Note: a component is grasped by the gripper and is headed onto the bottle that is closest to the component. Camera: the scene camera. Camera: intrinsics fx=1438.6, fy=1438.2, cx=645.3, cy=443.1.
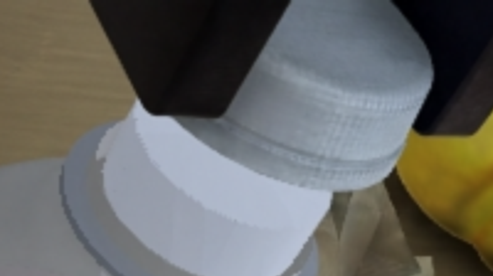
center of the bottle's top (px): (238,149)
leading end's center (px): (270,100)
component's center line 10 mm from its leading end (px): (308,21)
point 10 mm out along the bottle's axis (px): (278,82)
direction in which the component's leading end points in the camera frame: [-0.52, 0.66, 0.55]
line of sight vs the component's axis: 60°
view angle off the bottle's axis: 53°
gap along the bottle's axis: 7.5 mm
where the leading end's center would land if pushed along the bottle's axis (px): (240,150)
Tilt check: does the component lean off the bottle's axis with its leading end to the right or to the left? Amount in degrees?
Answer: 5° right
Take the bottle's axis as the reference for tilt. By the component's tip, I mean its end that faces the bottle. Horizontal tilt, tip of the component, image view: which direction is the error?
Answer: Right
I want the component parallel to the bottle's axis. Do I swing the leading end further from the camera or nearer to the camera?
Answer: further
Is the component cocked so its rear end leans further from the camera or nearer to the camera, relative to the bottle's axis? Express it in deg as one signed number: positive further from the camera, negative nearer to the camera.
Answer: 5
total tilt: 7°
